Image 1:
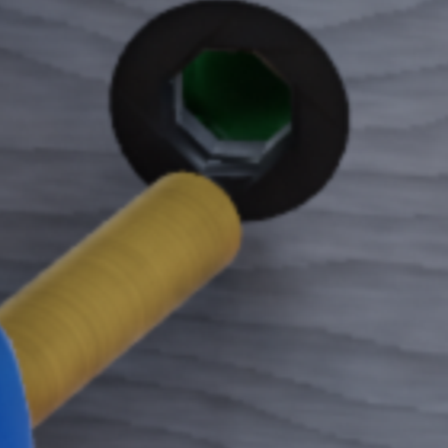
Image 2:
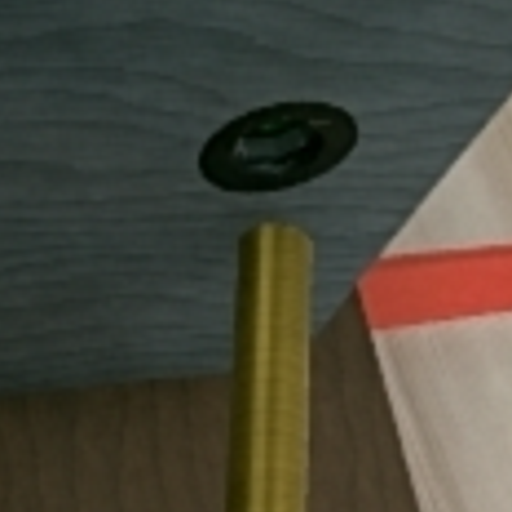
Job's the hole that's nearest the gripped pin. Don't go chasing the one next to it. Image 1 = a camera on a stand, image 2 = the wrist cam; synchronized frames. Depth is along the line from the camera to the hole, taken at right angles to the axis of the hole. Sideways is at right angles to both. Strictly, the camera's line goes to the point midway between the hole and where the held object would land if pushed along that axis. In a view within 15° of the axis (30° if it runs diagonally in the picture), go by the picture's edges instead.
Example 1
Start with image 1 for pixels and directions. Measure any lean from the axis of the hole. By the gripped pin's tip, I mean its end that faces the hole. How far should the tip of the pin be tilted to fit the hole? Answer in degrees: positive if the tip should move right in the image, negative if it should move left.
-14°
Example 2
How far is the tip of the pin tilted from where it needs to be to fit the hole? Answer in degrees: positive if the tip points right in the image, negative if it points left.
+14°
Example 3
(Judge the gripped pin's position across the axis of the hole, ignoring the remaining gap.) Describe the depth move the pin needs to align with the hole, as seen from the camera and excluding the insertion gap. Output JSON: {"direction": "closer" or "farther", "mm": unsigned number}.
{"direction": "closer", "mm": 4.5}
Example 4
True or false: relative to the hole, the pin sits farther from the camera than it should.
True
